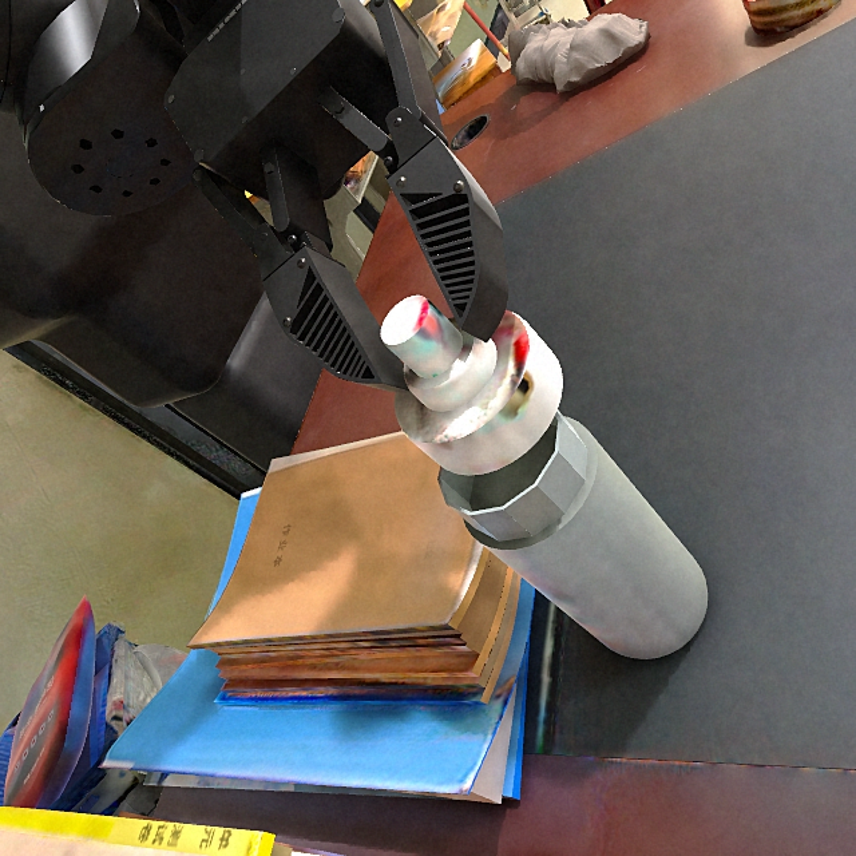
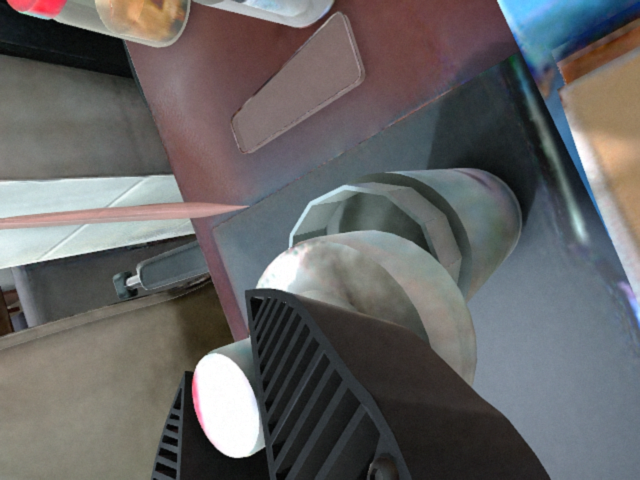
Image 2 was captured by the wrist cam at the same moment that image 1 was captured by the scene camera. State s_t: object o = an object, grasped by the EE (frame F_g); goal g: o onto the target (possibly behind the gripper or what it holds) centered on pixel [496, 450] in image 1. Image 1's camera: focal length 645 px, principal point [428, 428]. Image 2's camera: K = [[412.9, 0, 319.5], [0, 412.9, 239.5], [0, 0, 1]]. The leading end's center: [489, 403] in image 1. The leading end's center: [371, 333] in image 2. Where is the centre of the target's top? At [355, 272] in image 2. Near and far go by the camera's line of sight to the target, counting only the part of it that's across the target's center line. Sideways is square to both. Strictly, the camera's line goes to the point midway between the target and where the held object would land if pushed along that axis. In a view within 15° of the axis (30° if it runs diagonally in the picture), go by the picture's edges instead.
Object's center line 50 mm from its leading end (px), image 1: [413, 328]
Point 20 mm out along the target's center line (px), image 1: [466, 420]
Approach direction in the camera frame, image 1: [0.60, 0.56, 0.57]
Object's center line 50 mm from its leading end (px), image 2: [242, 395]
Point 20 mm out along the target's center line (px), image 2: [321, 288]
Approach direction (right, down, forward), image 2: [0.54, -0.16, 0.82]
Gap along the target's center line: 6.8 mm
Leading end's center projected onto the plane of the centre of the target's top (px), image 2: [381, 325]
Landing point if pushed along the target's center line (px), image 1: [499, 413]
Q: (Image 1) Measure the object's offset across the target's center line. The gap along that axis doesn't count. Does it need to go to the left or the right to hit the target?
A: left
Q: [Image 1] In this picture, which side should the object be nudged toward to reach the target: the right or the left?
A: It should be nudged toward the left.
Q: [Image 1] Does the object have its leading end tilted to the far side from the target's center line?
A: Yes
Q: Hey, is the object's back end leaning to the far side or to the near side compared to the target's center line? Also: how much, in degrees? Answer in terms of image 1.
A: Near side, 6.7°
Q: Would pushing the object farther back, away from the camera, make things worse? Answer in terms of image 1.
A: Yes
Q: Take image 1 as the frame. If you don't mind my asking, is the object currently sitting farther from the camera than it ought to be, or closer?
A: farther
